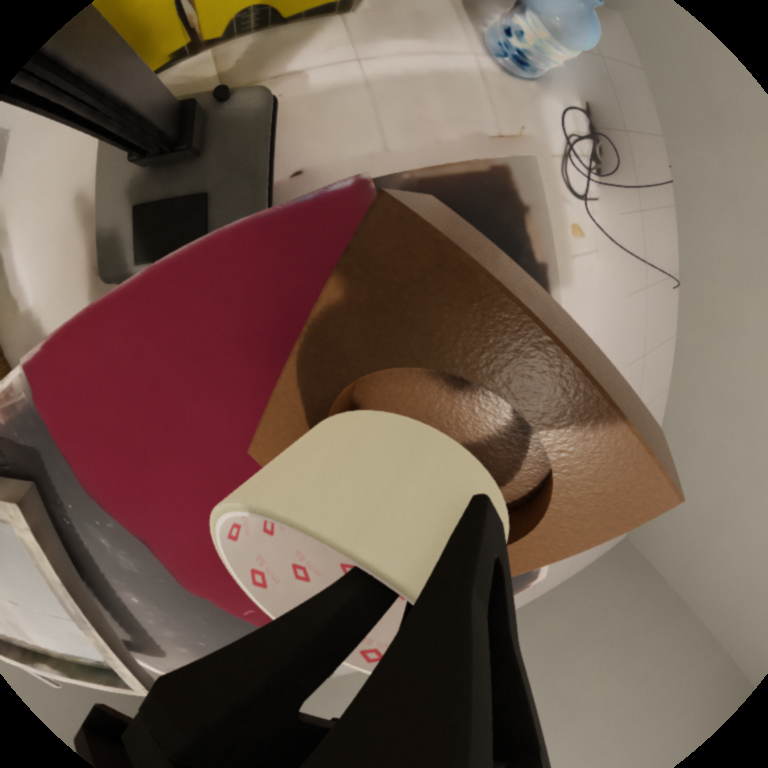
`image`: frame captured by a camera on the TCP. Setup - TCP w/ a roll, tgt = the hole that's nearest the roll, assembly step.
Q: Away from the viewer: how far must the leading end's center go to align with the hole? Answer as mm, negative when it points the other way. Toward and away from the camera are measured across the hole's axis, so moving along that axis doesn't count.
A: -11.6
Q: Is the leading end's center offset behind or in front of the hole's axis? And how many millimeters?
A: behind, 11.6 mm
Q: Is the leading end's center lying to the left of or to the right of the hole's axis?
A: left
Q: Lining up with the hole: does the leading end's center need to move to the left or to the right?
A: right
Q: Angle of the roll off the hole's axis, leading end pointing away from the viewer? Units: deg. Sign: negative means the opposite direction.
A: 6
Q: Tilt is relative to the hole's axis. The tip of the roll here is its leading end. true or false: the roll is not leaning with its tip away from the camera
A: false
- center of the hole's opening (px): (428, 479)
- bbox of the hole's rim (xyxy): [325, 367, 552, 552]
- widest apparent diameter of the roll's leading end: 227 px
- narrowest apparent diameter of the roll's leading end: 153 px
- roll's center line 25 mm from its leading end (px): (360, 562)
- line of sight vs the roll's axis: 50 degrees
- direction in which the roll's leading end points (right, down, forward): [0.42, -0.36, 0.83]
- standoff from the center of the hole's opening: 13.1 mm
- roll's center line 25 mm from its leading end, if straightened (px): (359, 566)
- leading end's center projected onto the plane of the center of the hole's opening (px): (406, 489)
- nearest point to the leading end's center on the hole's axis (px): (414, 504)
